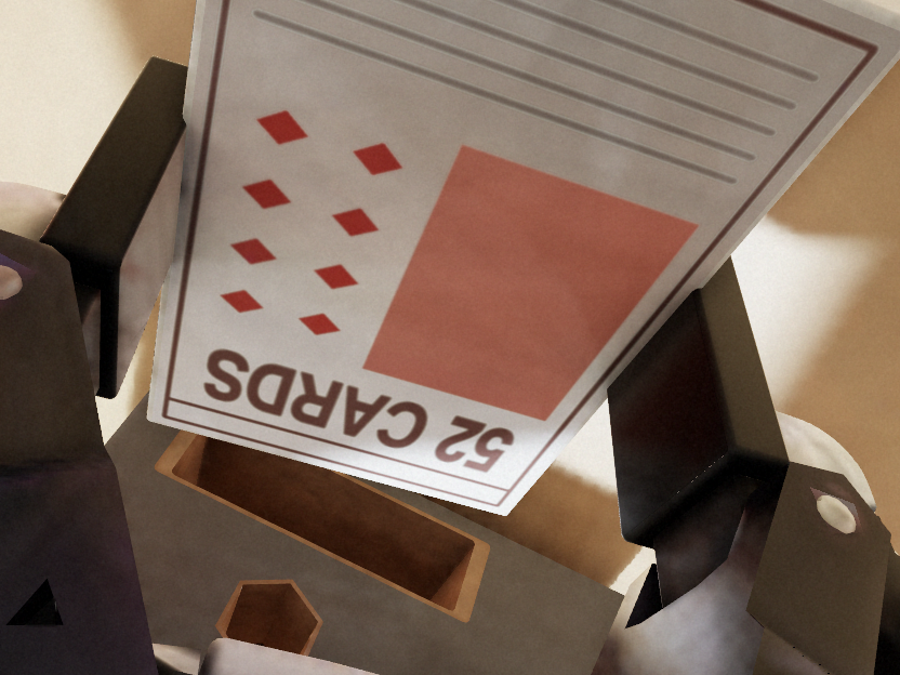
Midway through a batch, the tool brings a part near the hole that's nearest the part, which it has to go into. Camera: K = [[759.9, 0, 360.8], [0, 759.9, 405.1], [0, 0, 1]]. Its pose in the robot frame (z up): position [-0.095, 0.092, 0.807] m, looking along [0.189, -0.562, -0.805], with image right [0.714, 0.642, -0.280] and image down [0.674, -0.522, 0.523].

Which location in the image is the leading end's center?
[339, 431]
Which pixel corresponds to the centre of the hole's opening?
[327, 508]
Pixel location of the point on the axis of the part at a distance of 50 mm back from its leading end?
[438, 211]
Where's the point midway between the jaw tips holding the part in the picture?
[431, 195]
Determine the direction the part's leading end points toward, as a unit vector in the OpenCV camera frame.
[-0.28, 0.60, 0.75]
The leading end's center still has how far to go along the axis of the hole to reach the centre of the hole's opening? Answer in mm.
32.1 mm
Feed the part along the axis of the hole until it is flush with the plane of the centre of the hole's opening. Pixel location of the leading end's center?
[301, 520]
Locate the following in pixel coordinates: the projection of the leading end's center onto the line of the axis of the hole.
[369, 419]
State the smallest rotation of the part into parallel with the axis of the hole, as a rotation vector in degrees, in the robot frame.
[0, 0, 1]
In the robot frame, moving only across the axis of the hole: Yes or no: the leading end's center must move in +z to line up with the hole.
no
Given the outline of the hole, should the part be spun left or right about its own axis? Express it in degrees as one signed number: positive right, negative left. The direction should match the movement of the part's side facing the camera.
-14.3
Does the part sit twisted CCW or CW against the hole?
It sits twisted 14.3° CCW.
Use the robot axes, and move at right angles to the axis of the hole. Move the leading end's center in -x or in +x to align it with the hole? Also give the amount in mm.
+x, 3.2 mm
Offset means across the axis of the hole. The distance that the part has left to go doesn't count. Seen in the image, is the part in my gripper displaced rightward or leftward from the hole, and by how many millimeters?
Leftward, 4.1 mm
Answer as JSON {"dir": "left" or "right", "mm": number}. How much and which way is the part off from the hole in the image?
{"dir": "left", "mm": 4.1}
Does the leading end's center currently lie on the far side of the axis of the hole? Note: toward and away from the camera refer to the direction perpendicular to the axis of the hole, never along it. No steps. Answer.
no
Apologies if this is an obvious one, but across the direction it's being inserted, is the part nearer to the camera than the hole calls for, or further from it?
nearer
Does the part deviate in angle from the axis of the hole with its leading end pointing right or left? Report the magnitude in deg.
left, 0.8°
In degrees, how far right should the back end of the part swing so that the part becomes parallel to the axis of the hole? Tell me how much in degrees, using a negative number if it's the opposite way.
-0.8
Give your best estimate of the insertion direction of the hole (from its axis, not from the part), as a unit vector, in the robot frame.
[0.36, -0.91, -0.20]
